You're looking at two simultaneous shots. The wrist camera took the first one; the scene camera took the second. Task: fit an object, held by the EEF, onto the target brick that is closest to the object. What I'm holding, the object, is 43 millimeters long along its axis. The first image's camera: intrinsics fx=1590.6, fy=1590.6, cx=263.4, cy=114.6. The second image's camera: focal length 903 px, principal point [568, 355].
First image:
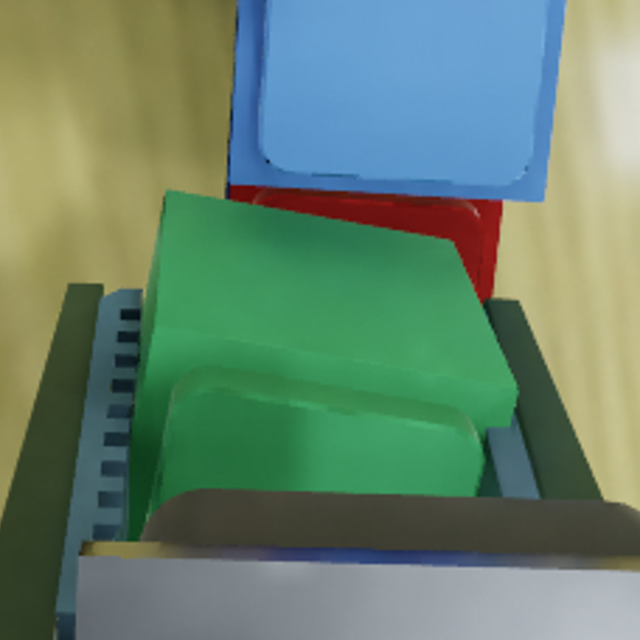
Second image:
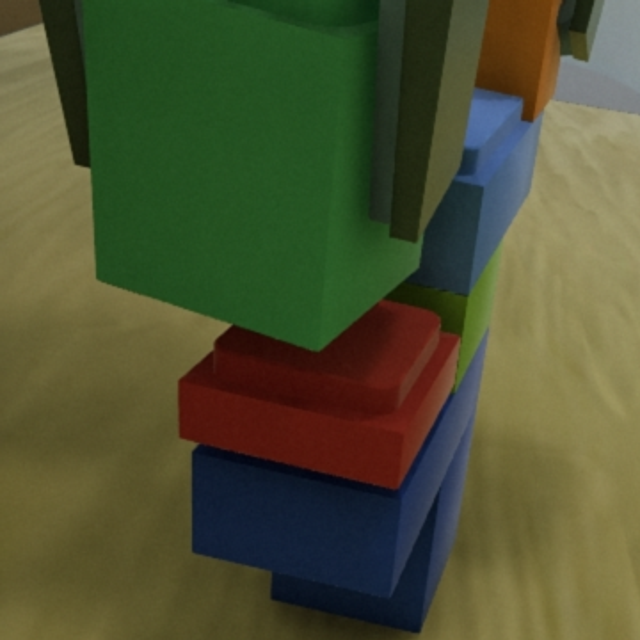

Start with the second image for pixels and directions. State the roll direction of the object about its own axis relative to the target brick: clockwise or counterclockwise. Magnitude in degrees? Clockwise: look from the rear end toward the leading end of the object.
Clockwise, 7°
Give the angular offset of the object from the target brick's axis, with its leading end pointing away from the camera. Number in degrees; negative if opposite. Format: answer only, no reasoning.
2
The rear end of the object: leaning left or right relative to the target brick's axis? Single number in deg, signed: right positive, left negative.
1
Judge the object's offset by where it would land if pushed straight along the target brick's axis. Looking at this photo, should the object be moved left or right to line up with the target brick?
It should be moved right.
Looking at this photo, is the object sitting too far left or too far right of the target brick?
It's sitting too far left.
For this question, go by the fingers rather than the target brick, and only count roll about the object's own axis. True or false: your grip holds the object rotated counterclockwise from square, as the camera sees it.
False
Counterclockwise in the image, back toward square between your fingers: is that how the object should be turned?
Yes
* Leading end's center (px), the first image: [281, 348]
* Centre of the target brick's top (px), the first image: [360, 312]
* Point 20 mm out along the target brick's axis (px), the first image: [374, 380]
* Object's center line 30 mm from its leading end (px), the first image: [295, 477]
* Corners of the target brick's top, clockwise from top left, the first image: [252, 192], [489, 208], [464, 429], [235, 414]
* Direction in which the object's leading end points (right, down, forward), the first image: [-0.03, -0.26, 0.97]
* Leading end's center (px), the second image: [272, 273]
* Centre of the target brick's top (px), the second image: [335, 327]
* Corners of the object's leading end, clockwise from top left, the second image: [94, 280], [236, 211], [419, 267], [318, 353]
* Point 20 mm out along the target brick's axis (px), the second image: [345, 199]
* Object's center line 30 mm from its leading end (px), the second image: [283, 62]
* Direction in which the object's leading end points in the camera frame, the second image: [-0.20, 0.86, 0.47]
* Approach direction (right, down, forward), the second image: [-0.18, 0.87, 0.45]
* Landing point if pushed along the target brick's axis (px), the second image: [270, 319]
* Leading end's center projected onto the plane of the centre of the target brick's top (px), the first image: [280, 324]
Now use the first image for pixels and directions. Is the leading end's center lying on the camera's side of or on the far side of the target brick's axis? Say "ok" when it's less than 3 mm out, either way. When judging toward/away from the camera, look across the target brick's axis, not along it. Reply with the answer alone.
ok
